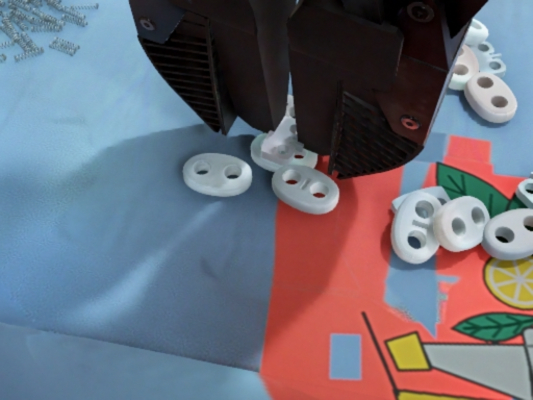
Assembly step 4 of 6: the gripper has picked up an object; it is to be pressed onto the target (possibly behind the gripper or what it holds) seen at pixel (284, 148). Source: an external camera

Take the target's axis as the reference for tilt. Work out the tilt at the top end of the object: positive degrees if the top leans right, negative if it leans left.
+5°

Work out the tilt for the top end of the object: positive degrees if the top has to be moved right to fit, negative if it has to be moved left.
-5°
